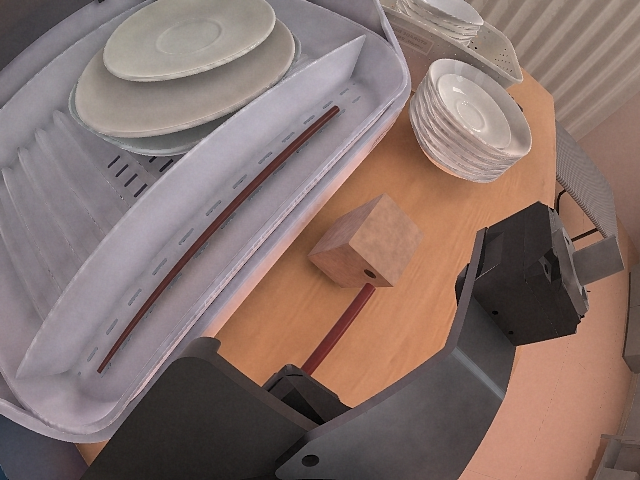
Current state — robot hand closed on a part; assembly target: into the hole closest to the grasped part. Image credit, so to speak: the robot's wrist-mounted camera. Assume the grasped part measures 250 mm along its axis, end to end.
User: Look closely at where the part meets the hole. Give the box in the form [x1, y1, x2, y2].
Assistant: [320, 260, 420, 360]
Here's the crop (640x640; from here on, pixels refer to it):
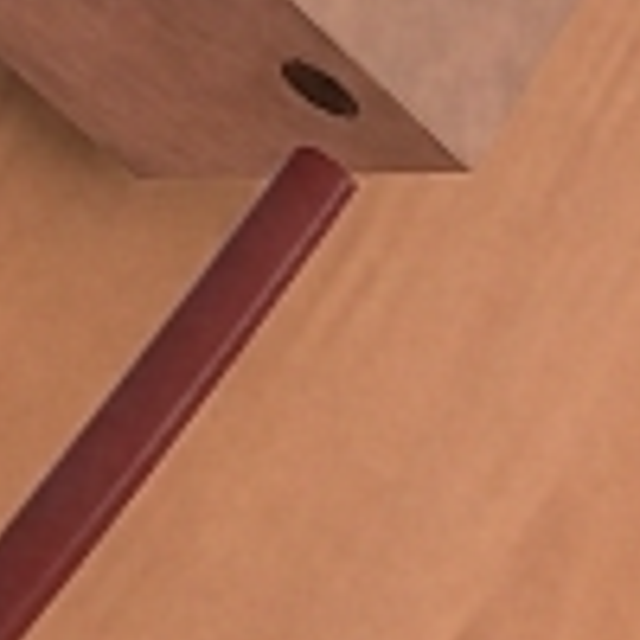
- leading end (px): [325, 169]
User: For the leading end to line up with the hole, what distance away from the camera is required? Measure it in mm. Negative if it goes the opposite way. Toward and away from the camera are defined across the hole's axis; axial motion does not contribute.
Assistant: 2
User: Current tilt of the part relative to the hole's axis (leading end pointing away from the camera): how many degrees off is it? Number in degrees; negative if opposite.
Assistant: -1
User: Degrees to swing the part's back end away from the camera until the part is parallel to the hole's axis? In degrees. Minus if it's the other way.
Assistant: -1
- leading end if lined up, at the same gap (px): [280, 148]
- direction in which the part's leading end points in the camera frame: [0.61, -0.72, 0.34]
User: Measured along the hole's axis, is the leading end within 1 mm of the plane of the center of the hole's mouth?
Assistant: no
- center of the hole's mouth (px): [320, 89]
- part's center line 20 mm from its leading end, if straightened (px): [191, 365]
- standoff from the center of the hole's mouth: 6 mm
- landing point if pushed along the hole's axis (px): [364, 109]
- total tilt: 2°
